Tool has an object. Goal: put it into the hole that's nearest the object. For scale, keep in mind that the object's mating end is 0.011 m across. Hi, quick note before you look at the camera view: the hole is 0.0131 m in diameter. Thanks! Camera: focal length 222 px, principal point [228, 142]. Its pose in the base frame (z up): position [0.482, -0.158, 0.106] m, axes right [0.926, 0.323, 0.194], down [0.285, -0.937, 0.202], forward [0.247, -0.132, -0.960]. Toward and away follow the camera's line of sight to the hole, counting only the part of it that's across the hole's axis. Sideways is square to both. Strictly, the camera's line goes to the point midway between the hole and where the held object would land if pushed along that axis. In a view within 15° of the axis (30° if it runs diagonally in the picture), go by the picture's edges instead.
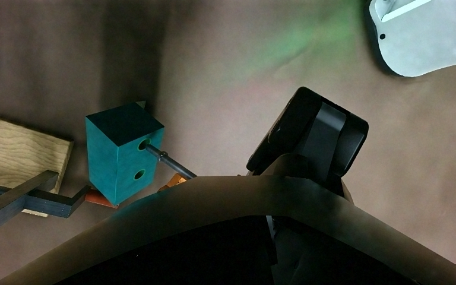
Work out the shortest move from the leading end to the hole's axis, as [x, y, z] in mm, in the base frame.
[1.1, -2.1, -2.8]

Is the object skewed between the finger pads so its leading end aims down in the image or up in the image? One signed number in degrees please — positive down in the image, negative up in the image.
+1

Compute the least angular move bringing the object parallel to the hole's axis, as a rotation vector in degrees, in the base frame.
[5, 2, -6]

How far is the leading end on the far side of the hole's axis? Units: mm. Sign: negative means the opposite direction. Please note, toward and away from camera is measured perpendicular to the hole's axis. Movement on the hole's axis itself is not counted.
-3.6

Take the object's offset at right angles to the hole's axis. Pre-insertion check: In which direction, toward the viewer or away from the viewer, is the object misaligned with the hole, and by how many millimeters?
Toward the viewer, 3.6 mm

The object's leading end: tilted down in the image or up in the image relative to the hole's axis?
Down

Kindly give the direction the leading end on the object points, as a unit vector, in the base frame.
[-0.81, 0.14, -0.57]

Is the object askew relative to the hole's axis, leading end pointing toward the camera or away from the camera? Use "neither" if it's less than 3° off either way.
Away

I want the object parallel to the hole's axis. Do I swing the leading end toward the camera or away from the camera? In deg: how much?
Toward, 6°
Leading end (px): [147, 146]
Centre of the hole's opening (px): [144, 144]
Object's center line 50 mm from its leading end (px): [187, 173]
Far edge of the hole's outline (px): [146, 146]
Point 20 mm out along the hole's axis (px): [158, 157]
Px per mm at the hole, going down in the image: 1.1
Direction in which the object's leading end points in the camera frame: [-0.82, -0.48, 0.33]
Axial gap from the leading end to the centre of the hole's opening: 5.6 mm
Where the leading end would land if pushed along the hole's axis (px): [143, 142]
